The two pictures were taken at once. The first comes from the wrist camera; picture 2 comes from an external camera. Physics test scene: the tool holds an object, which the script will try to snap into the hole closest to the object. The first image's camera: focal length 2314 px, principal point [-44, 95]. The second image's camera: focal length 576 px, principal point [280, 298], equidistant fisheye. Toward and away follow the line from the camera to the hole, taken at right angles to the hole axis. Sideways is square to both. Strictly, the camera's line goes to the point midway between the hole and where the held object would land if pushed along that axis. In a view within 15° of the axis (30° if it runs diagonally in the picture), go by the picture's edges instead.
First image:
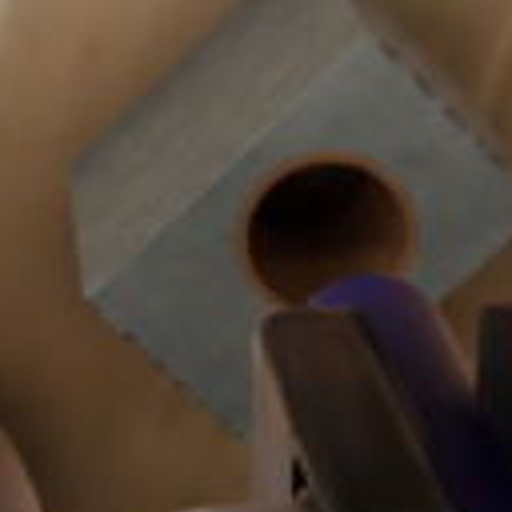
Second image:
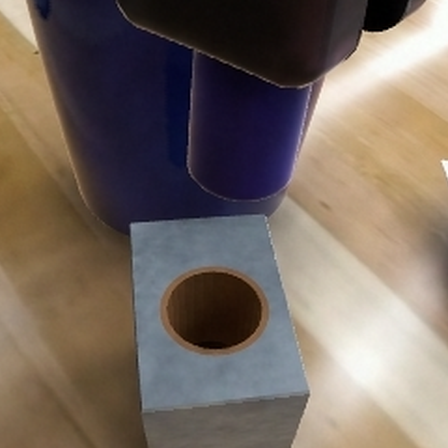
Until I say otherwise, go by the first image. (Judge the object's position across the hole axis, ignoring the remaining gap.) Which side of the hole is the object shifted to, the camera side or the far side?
The camera side, 2.1 mm.
